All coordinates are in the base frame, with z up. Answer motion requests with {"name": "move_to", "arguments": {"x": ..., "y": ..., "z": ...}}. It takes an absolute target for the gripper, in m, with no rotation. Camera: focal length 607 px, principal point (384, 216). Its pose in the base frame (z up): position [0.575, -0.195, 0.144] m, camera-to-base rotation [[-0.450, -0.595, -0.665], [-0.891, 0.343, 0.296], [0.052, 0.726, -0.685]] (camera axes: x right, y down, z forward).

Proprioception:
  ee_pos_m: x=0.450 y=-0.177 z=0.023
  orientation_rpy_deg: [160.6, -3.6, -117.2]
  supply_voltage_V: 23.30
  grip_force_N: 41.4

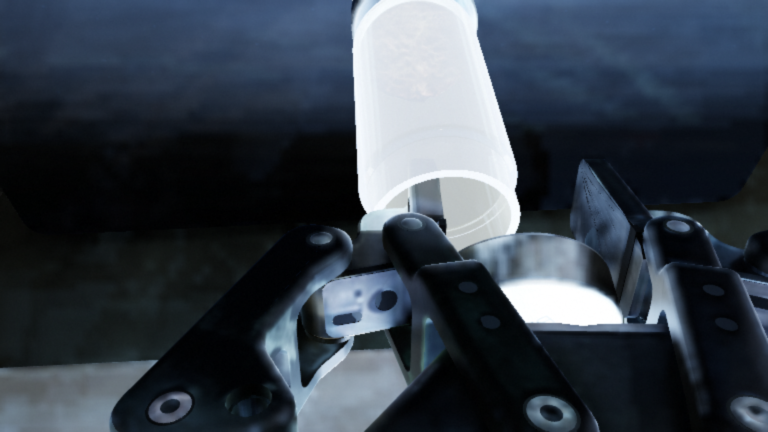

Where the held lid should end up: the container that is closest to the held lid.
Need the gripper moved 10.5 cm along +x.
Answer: {"name": "move_to", "arguments": {"x": 0.555, "y": -0.177, "z": 0.023}}
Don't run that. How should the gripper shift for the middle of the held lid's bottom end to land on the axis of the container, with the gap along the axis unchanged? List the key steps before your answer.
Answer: Now at x=0.450 y=-0.177 z=0.023
Move by x=0.015 y=0.012 z=0.000
x: 0.450 + 0.015 = 0.465
y: -0.177 + 0.012 = -0.165
z: 0.023 + 0.000 = 0.023
Answer: {"name": "move_to", "arguments": {"x": 0.465, "y": -0.165, "z": 0.023}}
